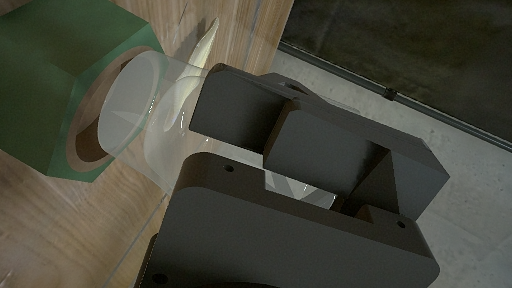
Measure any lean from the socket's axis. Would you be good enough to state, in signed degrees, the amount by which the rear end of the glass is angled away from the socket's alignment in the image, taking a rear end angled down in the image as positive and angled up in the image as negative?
-4°
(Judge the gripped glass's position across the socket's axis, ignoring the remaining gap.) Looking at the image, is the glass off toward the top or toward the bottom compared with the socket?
It's off toward the top of the image.
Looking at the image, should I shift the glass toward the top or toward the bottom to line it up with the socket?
Shift it toward the bottom of the image.
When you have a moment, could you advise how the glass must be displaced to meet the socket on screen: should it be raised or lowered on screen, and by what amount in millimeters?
Lowered, 7.4 mm
